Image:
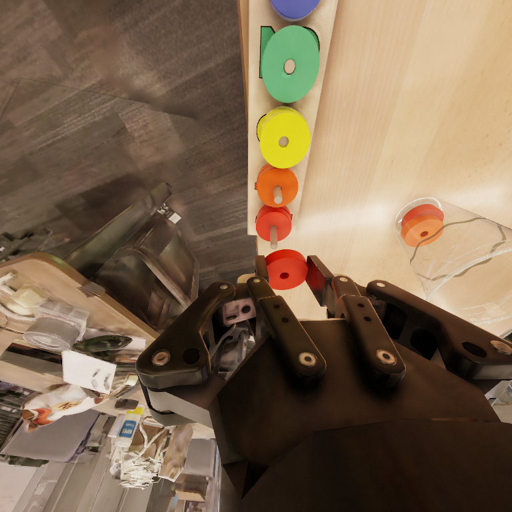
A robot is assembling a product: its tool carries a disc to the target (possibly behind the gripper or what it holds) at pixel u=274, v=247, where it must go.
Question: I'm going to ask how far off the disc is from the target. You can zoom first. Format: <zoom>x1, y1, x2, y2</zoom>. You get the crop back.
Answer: <zoom>230, 220, 330, 320</zoom>
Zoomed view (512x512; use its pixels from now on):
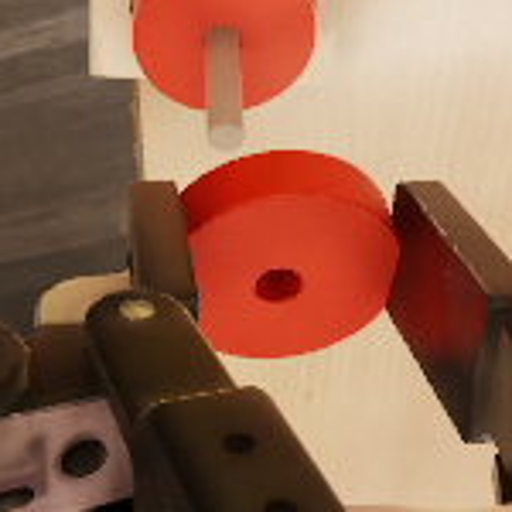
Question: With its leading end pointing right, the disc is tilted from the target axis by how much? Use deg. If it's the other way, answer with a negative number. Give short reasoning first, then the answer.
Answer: Leading end at (272, 236)
10 mm back along its center line: (282, 282)
If it were straight, that would be at (277, 282)
The difference has a component of 5.6 px right
At about 6.65 px/mm, that's 5.6 / 6.65 = 0.8 mm
Its back end leans asin(0.8 / 10) = 5° that way, so its leading end points left
Final answer: -5
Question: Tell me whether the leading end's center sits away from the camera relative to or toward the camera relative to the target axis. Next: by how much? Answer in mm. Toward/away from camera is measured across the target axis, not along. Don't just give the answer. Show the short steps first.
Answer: Leading end at (272, 236), target at (226, 138)
Gap along the axis ≈ 26.7 mm
Pushed straight on, it lands at (261, 131)
Its miss has a component of 3.8 px toward the camera
Scale that way ≈ 4.39 px/mm
Offset = 3.8 / 4.39 = 0.9 mm
Final answer: toward, 0.9 mm
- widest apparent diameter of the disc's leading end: 234 px
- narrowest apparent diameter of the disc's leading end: 161 px
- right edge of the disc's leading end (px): (388, 220)
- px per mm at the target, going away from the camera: 4.4
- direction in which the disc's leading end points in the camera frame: [-0.06, -0.67, 0.74]
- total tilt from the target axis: 5°
